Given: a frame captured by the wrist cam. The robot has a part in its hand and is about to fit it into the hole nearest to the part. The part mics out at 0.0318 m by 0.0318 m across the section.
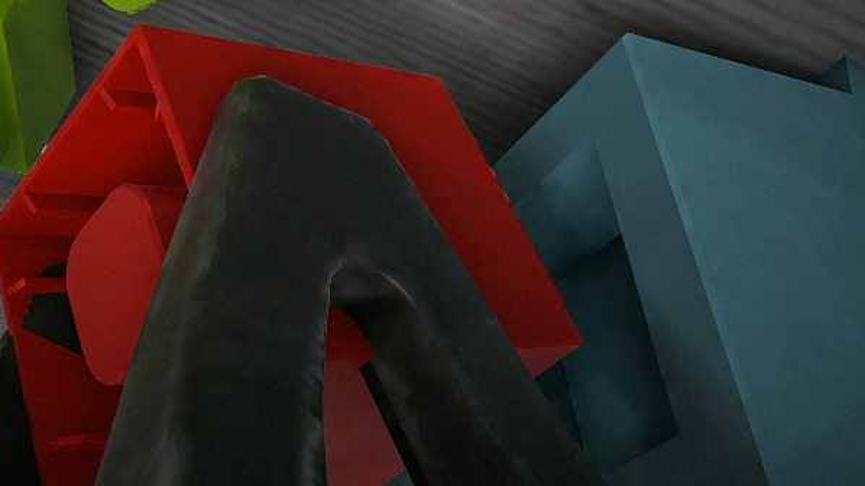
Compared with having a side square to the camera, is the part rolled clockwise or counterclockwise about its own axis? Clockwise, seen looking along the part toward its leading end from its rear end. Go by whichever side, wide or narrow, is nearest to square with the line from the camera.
counterclockwise
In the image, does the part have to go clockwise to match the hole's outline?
Yes.
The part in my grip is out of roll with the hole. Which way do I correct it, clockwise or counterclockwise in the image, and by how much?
Clockwise, by 6°.
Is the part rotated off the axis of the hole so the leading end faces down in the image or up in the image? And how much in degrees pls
7° up
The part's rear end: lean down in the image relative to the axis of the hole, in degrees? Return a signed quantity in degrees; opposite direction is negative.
7
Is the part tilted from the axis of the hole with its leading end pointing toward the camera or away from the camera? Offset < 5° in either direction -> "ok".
away
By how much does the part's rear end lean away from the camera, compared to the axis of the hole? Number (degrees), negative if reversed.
-19
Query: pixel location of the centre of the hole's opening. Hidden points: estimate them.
(537, 339)
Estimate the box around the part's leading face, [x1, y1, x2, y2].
[326, 113, 583, 452]
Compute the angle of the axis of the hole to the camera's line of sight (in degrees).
55
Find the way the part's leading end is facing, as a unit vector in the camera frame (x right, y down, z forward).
[0.76, 0.13, 0.64]
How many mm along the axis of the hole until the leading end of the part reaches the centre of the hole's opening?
13.4 mm
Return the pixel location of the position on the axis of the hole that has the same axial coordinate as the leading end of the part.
(435, 324)
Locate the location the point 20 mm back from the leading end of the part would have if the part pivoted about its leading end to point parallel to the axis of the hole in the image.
(272, 255)
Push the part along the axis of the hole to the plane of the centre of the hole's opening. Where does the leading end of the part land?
(540, 299)
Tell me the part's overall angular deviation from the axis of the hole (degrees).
20
